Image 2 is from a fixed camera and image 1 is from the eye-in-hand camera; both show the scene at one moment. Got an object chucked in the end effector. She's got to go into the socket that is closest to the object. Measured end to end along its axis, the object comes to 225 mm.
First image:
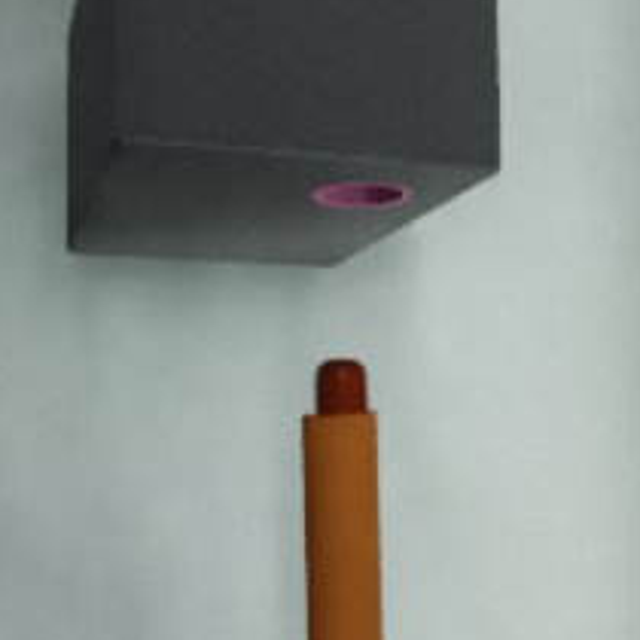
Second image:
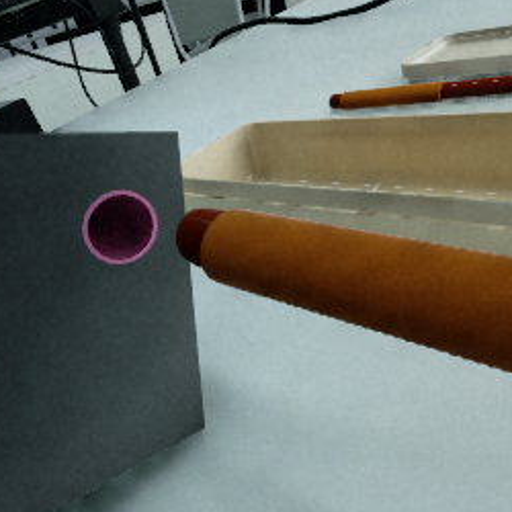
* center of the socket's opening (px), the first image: (361, 195)
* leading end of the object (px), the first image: (340, 358)
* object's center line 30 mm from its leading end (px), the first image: (343, 579)
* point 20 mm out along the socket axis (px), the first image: (363, 337)
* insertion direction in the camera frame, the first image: [-0.01, -1.00, 0.06]
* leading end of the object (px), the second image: (190, 234)
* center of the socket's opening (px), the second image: (122, 227)
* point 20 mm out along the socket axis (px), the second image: (200, 243)
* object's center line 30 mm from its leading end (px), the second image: (410, 289)
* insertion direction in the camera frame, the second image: [-0.73, -0.29, 0.61]
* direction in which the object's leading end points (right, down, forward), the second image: [-0.75, -0.33, 0.57]
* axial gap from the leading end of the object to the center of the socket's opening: 23.4 mm
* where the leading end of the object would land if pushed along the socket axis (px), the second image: (95, 217)
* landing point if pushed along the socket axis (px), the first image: (338, 189)
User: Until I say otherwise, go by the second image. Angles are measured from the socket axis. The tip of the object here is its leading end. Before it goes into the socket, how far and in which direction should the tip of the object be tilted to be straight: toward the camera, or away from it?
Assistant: 2.2° away from the camera
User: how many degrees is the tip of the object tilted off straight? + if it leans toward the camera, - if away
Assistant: +2.2°
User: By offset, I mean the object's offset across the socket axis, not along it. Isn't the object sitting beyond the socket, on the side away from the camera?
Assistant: No
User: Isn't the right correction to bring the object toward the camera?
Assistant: No
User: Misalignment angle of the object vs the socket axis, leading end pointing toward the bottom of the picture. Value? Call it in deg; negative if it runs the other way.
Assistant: -2.5
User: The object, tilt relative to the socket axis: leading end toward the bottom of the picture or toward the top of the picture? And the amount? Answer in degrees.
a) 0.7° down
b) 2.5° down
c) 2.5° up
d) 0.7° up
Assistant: c
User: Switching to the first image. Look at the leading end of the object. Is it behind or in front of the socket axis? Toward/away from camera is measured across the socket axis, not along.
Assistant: in front
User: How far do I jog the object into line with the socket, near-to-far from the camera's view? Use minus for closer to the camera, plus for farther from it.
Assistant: +3.7 mm
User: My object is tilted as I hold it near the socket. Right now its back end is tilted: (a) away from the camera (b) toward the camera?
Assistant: a
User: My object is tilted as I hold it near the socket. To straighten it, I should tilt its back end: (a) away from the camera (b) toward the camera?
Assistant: b
